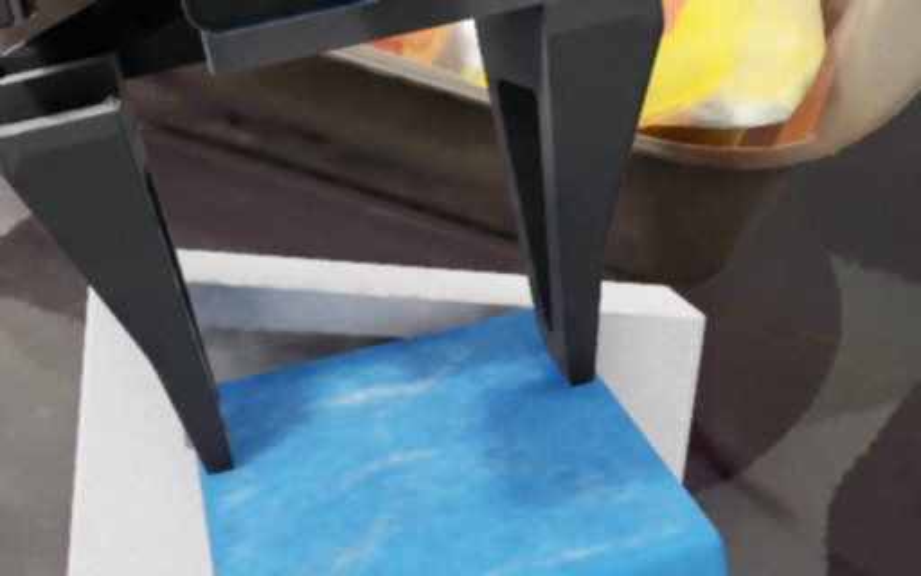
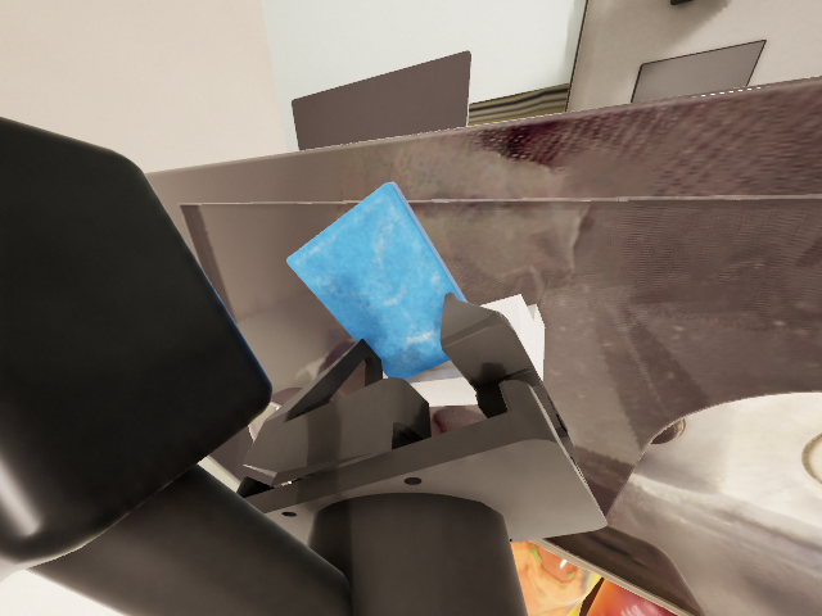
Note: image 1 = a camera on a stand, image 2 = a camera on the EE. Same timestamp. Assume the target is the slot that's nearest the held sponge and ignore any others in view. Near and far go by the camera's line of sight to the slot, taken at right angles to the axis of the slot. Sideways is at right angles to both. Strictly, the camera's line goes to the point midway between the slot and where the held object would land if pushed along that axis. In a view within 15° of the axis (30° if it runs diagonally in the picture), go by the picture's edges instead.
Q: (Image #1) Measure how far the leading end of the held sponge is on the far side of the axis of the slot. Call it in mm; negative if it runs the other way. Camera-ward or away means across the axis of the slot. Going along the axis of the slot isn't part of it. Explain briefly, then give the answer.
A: Image #1: leading end at [378, 392], slot at [385, 399]
Image #2: leading end at [437, 356], slot at [436, 356]
Let g be the gap along the axis, d the offset away from image #1's camera, and s the offset to the right in image #1
s ≈ -0.6 mm
In image #1 it looks -1.9 mm out along the axis: 0.31 g + 0.95 d = -1.9
In image #2 it looks -0.8 mm out along the axis: 0.79 g + 0.61 d + 0.11 s = -0.8
Solving: g = 0.8 mm, d = -2.3 mm
Final answer: -2.3
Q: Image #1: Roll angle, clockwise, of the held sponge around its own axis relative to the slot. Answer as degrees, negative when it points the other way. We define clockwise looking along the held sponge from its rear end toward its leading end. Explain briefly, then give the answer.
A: Across its leading end, its midline runs from [197, 436] to [555, 349]
Matched to the slot, that would run from [193, 382] to [555, 401]
So it's rolled about 18° counterclockwise
Final answer: -18
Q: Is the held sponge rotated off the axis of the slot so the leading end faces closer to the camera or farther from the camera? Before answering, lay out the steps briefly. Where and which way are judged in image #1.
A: If it were straight, the held sponge would be seen about 18° from end-on
It's seen about 23° from end-on
Its rear end leans 23 - 18 = 5° farther from the camera, so its leading end points closer to the camera
Final answer: Closer
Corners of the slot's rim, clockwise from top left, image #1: [192, 323], [583, 349], [567, 472], [181, 451]
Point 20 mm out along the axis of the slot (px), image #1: [400, 429]
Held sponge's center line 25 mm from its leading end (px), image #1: [399, 440]
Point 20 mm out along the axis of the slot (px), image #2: [422, 337]
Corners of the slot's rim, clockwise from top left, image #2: [401, 351], [490, 331], [487, 363], [390, 376]
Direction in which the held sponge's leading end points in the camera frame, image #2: [0.54, 0.76, 0.36]
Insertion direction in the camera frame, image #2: [0.55, 0.72, 0.43]
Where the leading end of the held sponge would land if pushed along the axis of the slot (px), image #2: [438, 357]
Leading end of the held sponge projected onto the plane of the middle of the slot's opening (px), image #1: [378, 391]
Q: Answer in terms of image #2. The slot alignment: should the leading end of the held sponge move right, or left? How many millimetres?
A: 0.2 mm left
